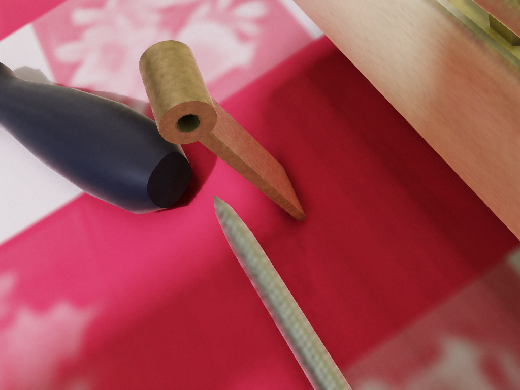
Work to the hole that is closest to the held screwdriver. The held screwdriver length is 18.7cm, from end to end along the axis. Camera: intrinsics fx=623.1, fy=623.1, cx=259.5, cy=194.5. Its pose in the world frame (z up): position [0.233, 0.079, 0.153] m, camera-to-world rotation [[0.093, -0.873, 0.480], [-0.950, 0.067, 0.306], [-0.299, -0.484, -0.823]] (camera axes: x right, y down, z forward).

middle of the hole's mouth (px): [188, 123]
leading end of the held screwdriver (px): [214, 197]
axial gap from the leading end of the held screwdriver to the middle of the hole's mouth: 21.5 mm
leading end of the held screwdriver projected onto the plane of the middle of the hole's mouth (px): [186, 118]
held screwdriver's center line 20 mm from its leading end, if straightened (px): [247, 286]
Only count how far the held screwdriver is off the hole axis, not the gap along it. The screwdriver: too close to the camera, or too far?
Too close
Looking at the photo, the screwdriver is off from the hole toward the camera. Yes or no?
Yes
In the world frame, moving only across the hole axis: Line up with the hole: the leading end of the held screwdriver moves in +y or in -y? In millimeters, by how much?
0.3 mm +y
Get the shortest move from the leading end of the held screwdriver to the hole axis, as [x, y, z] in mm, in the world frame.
[-0.1, 0.3, -1.7]
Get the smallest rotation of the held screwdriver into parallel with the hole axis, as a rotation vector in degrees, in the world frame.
[2, -5, -10]
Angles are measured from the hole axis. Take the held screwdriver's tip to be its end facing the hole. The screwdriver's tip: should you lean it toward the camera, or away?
toward
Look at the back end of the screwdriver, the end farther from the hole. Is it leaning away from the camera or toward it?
Toward it
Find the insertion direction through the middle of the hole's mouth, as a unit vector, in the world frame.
[0.91, 0.42, 0.00]
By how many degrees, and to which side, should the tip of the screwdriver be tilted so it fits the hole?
8.7° to the right
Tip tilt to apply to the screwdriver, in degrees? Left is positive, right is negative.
-8.7°
